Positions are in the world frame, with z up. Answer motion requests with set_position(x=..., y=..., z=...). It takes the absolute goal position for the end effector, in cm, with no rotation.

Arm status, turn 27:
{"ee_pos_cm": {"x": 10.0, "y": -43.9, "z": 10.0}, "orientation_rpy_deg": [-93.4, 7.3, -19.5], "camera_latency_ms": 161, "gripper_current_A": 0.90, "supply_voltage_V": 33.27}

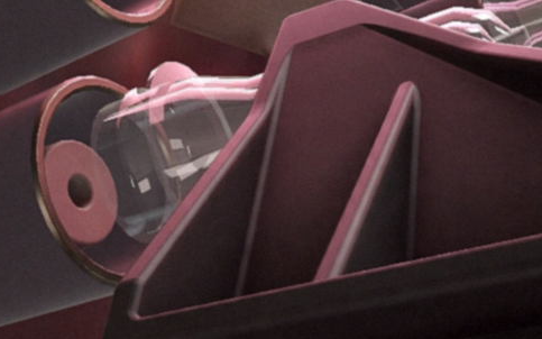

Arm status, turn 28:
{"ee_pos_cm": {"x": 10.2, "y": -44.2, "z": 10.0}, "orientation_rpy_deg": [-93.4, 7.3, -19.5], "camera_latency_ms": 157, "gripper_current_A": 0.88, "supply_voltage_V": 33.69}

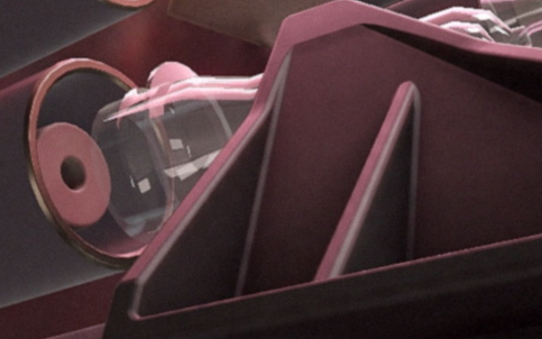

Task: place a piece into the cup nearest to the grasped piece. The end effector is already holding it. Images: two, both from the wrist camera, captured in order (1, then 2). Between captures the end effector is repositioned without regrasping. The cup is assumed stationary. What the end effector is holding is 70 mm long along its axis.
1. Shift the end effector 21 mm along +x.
set_position(x=12.3, y=-44.2, z=10.0)
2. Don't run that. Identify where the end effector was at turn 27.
{"x": 10.0, "y": -43.9, "z": 10.0}
